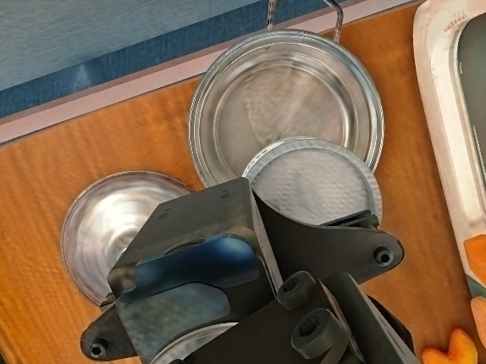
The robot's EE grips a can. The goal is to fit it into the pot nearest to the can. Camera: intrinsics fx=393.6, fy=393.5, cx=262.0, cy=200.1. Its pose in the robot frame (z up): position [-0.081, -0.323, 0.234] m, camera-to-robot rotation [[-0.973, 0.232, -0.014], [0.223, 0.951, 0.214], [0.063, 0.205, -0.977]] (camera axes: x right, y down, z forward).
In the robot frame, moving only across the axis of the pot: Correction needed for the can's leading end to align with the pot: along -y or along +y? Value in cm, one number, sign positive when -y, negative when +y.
3.40
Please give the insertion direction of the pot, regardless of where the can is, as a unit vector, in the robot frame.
[0.00, 0.00, -1.00]
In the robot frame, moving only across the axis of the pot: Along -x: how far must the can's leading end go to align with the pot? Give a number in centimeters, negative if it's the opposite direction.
0.16
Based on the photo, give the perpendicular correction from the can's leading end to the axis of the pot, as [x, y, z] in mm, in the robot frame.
[-1.6, -34.0, 0.0]
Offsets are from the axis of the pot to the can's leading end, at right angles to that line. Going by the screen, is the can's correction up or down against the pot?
The correction is up on the screen.
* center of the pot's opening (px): (287, 134)
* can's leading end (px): (299, 199)
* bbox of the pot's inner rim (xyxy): [191, 32, 381, 226]
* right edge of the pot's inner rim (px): (381, 134)
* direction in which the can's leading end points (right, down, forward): [-0.06, -0.20, 0.98]
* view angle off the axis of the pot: 8°
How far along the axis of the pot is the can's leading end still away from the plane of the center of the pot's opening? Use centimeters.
Can't tell exactly from nearly end-on: about 0.00 to 0.80 cm. A look from the side would help.
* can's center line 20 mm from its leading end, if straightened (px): (305, 207)
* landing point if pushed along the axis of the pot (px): (298, 198)
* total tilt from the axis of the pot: 1°
